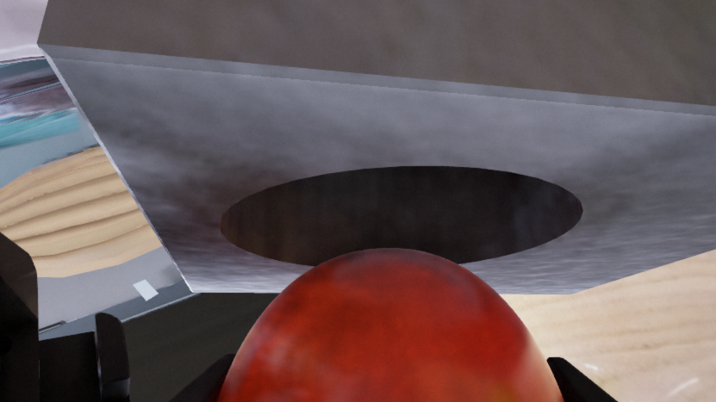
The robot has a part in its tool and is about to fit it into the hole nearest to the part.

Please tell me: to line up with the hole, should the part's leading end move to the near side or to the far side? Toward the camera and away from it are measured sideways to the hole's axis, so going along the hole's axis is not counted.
near side
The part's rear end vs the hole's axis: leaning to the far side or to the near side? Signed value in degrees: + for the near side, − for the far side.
-5.5
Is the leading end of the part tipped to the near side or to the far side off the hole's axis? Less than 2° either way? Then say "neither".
near side
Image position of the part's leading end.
(383, 250)
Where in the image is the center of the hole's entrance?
(399, 233)
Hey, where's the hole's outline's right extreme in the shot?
(574, 226)
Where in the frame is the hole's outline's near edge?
(400, 166)
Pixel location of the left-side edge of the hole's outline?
(226, 239)
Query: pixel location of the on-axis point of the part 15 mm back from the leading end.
(386, 334)
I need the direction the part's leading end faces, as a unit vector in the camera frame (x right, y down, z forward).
[-0.03, -0.95, 0.30]
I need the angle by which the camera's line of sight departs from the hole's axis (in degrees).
74.5°
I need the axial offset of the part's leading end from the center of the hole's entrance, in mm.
2.4 mm
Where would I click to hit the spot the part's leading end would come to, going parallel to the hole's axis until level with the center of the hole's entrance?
(383, 237)
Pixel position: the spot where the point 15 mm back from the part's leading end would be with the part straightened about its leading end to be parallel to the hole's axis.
(386, 334)
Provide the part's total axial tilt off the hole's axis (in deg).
5.5°
